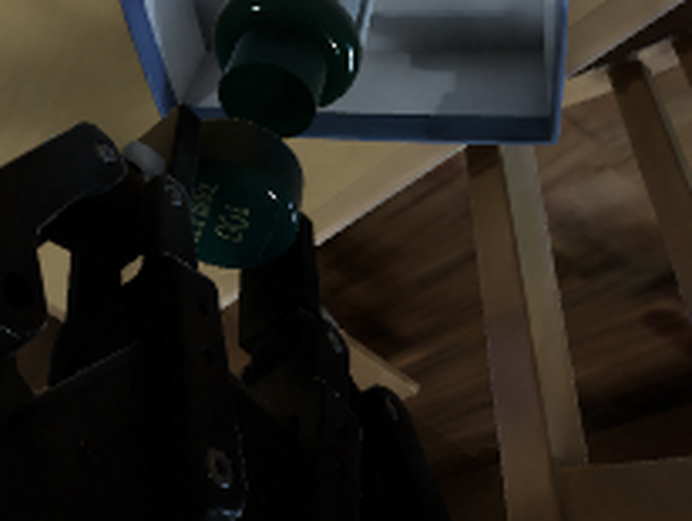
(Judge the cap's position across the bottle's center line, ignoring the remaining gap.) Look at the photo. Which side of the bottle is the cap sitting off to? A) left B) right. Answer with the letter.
A
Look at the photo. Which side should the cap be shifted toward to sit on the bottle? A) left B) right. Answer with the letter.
B
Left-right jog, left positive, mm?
-2 mm
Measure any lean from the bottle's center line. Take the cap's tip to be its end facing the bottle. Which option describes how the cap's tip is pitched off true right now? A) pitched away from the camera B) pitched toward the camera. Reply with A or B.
A
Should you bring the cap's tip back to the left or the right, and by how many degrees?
The right, 3°
